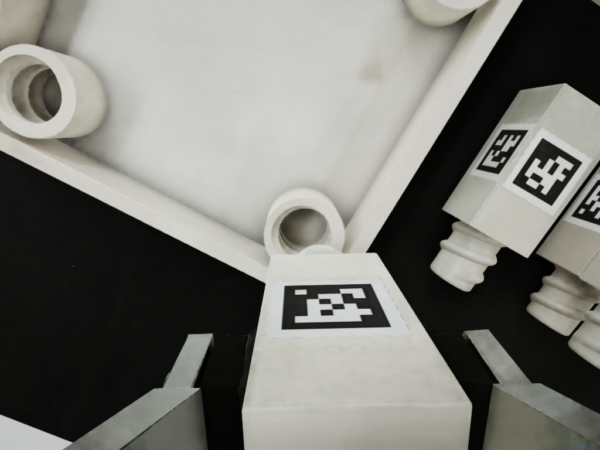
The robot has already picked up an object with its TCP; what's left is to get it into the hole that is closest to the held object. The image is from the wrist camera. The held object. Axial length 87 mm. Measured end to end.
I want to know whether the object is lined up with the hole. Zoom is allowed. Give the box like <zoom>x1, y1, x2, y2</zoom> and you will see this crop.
<zoom>200, 120, 510, 430</zoom>
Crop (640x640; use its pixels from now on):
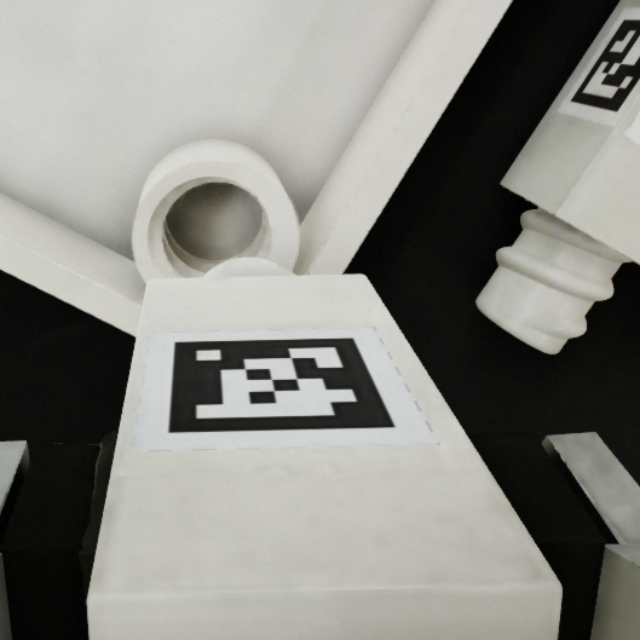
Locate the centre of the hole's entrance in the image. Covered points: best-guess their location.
(211, 237)
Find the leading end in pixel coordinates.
(246, 310)
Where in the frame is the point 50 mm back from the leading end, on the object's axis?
(272, 472)
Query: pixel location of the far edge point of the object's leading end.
(253, 364)
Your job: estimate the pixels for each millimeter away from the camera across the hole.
5.0
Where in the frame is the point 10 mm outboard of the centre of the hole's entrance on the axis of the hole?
(213, 252)
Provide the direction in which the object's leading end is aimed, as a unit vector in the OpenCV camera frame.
[-0.01, -0.25, 0.97]
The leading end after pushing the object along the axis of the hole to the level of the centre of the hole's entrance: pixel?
(240, 275)
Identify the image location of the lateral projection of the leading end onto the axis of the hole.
(214, 267)
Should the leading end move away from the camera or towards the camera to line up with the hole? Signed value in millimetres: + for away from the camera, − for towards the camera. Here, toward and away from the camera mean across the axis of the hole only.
-8.5
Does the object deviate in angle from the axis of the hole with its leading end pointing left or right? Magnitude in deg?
0°
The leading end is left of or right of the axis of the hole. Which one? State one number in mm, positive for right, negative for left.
+4.4
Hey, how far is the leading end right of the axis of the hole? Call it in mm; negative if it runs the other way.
+4.4
